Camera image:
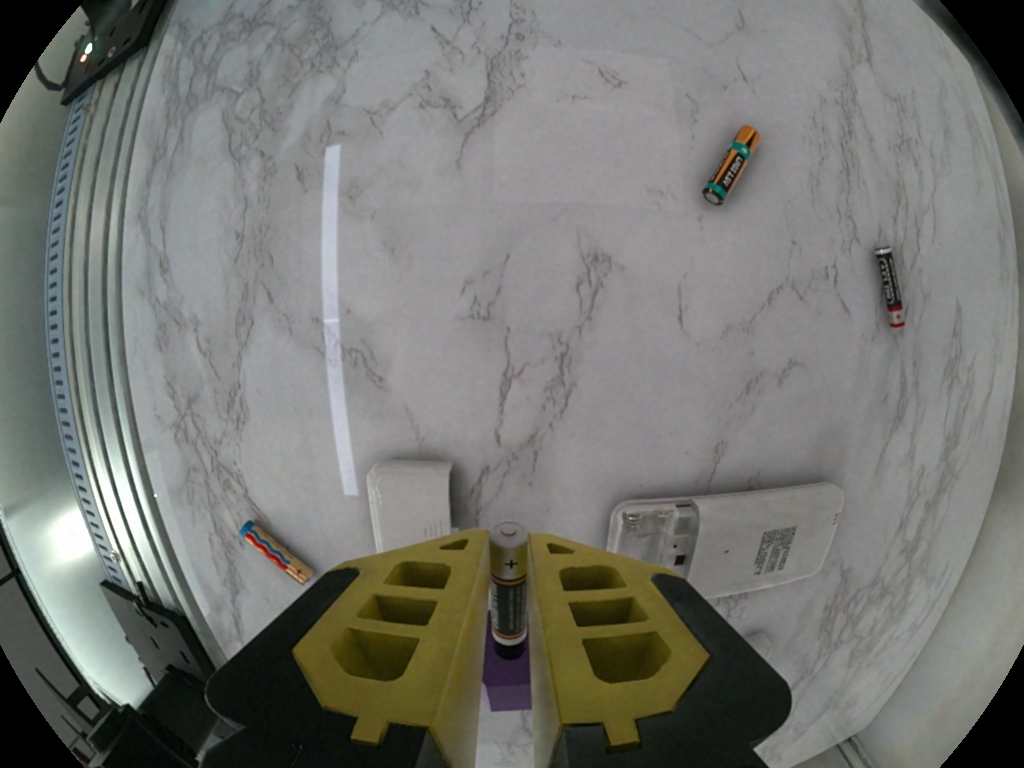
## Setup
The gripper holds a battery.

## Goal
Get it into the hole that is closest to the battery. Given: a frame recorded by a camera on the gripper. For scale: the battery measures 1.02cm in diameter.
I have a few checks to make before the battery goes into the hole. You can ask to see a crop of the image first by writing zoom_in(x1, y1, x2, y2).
zoom_in(410, 530, 580, 700)
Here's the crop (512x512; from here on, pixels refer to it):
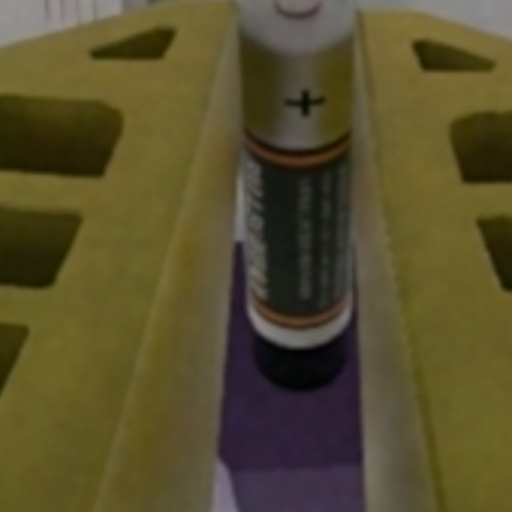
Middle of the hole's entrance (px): [300, 348]
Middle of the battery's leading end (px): [299, 309]
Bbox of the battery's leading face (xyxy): [249, 270, 350, 350]
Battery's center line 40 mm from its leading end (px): [298, 38]
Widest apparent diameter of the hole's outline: 99 px
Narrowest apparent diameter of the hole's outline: 86 px
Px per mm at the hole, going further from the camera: 7.5
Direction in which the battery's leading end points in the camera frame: [0.00, 0.93, 0.36]
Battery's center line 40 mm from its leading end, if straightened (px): [298, 112]
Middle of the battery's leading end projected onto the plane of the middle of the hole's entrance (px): [300, 374]

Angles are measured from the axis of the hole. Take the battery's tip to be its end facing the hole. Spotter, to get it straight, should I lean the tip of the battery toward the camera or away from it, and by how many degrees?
Away from the camera, 11°

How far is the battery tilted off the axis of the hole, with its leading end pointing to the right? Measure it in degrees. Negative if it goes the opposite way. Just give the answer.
0

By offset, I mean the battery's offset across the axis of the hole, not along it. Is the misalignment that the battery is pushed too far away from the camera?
No

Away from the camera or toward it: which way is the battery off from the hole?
toward
